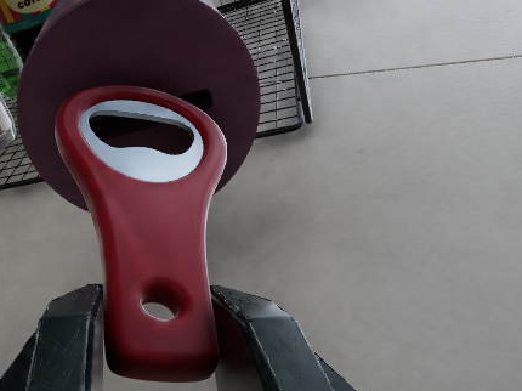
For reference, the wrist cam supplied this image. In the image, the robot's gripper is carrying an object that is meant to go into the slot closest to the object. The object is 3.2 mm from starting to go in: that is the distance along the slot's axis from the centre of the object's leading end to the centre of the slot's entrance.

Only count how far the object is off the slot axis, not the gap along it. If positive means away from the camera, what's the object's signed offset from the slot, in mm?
-10.1 mm
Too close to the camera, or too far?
Too close.
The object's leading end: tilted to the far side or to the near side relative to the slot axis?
near side
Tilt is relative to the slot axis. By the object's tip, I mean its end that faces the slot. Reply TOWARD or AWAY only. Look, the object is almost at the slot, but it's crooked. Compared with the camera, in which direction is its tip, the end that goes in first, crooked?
TOWARD
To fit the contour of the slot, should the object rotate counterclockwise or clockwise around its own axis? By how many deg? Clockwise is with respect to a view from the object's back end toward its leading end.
counterclockwise, 27 degrees
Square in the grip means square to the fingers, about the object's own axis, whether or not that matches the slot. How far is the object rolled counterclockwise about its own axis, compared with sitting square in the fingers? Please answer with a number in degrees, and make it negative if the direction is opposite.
-11
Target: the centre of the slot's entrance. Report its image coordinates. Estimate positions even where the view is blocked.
(139, 119)
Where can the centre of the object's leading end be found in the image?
(137, 91)
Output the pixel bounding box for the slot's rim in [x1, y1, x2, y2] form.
[67, 90, 212, 147]
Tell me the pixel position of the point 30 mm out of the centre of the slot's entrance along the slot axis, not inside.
(143, 159)
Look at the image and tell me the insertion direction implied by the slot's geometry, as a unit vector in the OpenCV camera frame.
[-0.03, -0.55, 0.83]
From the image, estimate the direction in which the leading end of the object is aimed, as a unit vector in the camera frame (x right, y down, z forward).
[-0.04, -0.69, 0.72]
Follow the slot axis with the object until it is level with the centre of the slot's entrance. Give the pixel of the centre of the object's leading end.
(137, 88)
